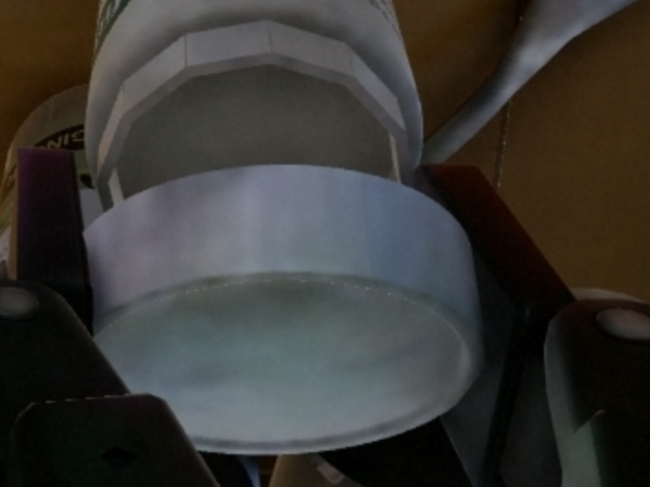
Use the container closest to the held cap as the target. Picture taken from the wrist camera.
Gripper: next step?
Swing the held cap's back end 25 deg towards the camera, pivoting on its leading end. Then slide it straight on.
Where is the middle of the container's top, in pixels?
(255, 192)
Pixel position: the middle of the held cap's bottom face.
(264, 272)
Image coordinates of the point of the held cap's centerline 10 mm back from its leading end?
(271, 358)
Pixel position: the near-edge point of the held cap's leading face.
(251, 162)
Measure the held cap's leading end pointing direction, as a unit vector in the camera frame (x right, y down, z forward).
[0.05, -0.81, 0.58]
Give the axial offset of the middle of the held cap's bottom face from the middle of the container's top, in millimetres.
15.5 mm
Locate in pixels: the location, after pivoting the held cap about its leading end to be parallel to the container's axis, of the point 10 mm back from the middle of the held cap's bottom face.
(270, 331)
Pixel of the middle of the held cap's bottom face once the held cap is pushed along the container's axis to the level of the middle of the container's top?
(256, 193)
